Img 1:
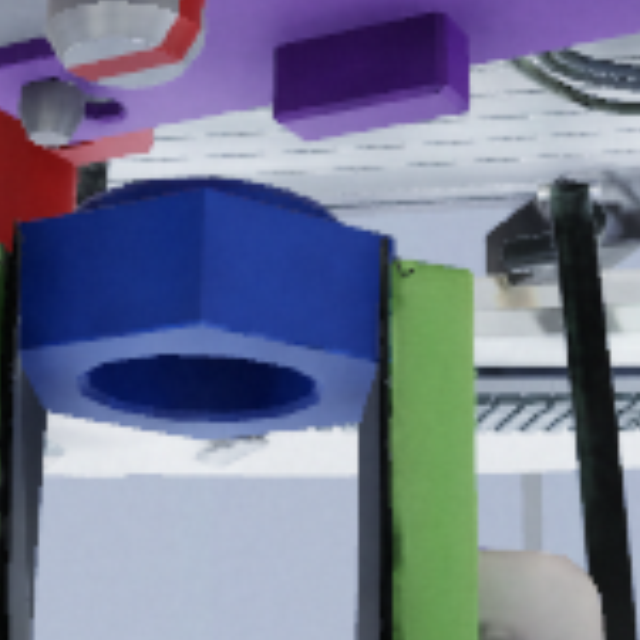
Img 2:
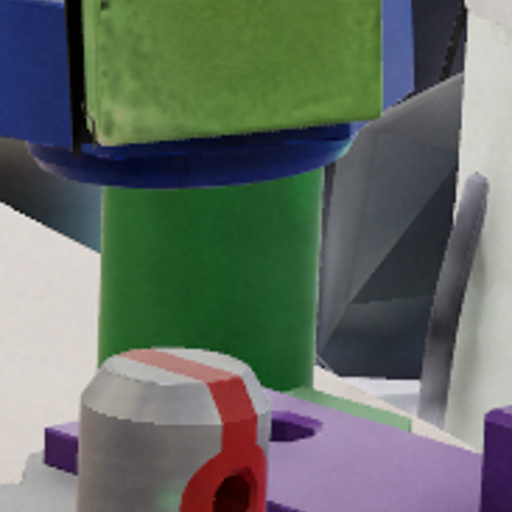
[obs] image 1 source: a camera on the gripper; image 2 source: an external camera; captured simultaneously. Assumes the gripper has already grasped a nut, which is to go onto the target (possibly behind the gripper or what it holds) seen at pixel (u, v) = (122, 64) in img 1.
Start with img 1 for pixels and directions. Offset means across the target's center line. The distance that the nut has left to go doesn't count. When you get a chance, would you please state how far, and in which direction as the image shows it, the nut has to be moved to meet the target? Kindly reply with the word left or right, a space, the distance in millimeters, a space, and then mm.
left 9.0 mm
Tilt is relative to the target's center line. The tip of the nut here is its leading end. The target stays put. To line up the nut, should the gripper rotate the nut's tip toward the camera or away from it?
Rotate the tip 5° toward the camera.
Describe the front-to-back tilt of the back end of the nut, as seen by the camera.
Leaning toward the camera
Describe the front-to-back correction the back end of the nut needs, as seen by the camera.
Leaning away from the camera
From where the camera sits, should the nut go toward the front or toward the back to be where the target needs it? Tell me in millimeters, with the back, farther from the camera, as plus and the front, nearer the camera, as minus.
-2.1 mm
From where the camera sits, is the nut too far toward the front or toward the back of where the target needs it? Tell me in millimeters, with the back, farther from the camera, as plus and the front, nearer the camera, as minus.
+2.1 mm
